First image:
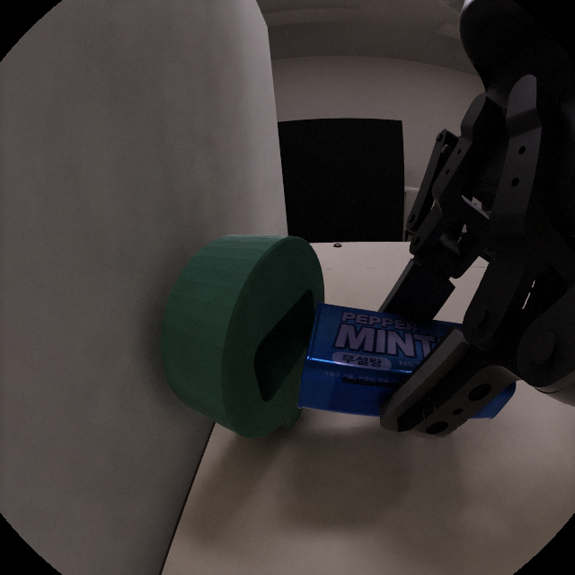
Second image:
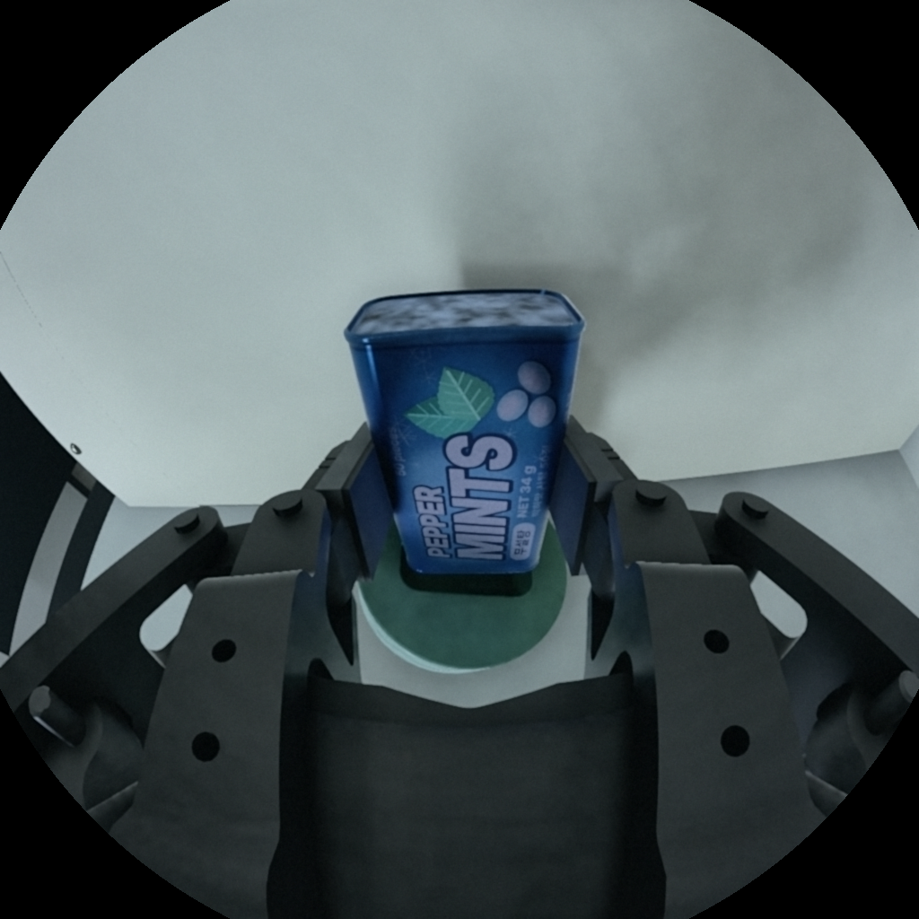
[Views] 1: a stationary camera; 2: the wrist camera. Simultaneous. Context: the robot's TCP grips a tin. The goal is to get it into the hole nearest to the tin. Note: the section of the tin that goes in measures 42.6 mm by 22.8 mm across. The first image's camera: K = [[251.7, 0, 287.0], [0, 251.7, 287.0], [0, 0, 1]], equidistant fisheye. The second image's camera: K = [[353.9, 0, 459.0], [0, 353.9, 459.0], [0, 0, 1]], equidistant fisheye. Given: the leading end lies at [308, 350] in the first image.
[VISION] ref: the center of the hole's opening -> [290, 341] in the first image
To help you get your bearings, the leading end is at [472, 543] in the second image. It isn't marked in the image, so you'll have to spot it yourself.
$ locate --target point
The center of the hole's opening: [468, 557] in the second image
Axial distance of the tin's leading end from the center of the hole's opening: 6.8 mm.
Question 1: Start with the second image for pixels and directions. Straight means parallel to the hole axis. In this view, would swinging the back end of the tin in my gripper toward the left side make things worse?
Yes

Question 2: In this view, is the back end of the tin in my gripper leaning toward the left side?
Yes

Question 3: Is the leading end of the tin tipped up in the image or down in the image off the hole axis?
down

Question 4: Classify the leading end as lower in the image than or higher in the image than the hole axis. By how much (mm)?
higher, 2 mm

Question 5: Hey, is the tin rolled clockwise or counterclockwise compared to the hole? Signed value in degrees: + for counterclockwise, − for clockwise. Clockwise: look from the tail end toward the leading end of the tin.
-1

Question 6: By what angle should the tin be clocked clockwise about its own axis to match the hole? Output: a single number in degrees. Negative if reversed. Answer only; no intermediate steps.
-1

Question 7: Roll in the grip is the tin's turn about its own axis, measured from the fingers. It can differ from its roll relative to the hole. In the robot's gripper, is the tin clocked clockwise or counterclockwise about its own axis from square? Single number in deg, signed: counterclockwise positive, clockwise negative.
-1

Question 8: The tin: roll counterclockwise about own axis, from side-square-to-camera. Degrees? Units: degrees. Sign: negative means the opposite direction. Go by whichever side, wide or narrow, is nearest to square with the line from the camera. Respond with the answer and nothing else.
0
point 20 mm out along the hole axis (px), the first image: [343, 353]
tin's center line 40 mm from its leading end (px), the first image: [412, 364]
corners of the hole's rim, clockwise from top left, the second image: [404, 516], [527, 529], [533, 597], [397, 588]
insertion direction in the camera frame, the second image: [-0.22, 0.59, 0.78]
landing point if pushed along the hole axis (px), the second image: [467, 551]
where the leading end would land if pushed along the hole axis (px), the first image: [291, 346]

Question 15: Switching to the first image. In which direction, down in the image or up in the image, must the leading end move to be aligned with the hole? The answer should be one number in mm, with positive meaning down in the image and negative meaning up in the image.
-1

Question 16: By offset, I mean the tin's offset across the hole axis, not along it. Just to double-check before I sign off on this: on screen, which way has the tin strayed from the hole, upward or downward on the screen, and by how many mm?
Downward, 1 mm
